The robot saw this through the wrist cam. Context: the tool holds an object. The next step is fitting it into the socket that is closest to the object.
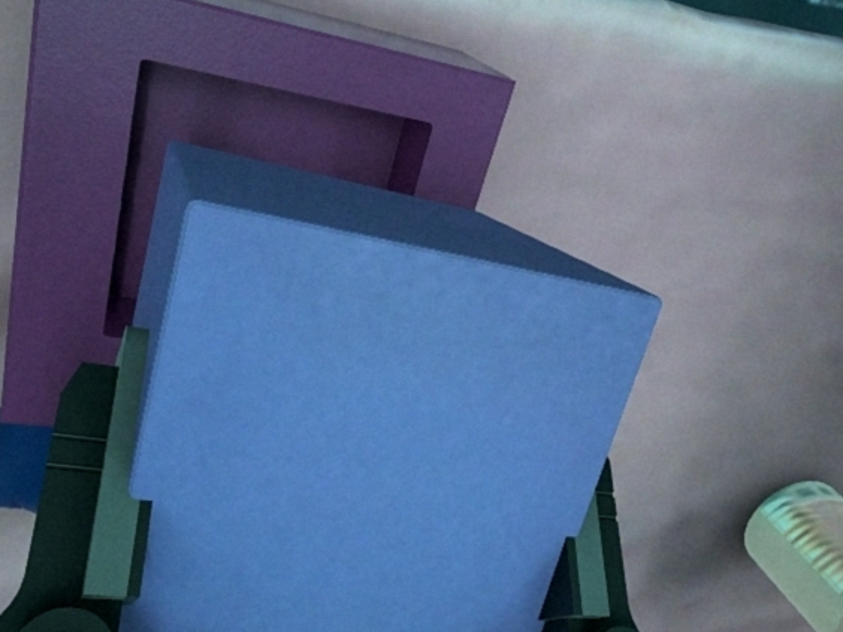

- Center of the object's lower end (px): (299, 331)
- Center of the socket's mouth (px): (267, 231)
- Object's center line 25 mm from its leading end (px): (323, 372)
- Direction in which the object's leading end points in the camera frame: [-0.29, -0.29, 0.91]
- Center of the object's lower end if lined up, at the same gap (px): (284, 294)
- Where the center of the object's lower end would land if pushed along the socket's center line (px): (280, 264)
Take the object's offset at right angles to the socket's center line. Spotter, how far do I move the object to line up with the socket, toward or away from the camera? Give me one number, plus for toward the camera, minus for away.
+10.0 mm
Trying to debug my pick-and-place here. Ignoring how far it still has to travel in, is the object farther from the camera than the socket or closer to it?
Farther
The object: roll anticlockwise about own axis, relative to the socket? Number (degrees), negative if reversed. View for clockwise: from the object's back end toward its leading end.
-2.5
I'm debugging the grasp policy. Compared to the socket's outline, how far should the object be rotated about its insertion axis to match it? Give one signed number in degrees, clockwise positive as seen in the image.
-2.5°
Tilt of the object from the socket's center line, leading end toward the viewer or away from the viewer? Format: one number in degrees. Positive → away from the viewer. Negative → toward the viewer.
8.7
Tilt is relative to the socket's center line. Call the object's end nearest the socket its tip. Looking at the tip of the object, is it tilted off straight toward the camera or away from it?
Away
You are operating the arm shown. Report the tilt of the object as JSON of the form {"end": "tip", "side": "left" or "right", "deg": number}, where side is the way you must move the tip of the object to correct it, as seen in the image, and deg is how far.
{"end": "tip", "side": "right", "deg": 4.7}
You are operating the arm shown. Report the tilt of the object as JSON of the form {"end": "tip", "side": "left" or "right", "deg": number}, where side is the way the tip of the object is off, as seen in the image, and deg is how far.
{"end": "tip", "side": "left", "deg": 4.7}
